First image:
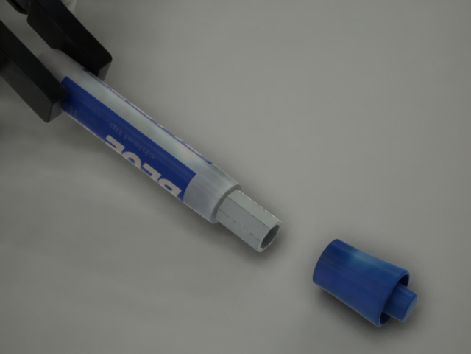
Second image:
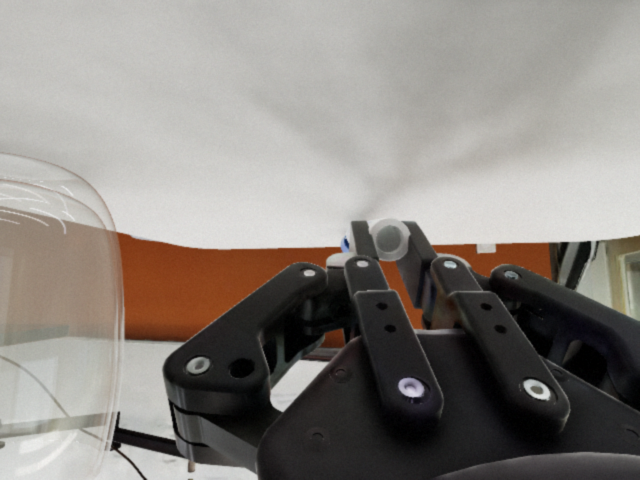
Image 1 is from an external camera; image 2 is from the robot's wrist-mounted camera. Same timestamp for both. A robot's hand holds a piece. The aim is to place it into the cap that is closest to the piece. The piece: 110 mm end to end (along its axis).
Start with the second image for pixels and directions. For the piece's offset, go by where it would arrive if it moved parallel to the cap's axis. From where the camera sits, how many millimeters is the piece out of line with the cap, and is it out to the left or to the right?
1.5 mm, to the left
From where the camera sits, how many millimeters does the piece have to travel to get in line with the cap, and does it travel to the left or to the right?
1.5 mm, to the right
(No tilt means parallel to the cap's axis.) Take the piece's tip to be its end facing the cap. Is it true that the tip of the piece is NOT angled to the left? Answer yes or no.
no
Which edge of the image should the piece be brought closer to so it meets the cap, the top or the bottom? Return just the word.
bottom
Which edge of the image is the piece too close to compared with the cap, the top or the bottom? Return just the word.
top
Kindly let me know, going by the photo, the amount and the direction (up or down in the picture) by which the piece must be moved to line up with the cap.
Down, 1.4 mm
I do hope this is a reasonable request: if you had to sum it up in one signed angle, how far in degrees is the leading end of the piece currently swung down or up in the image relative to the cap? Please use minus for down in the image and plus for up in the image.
+10°
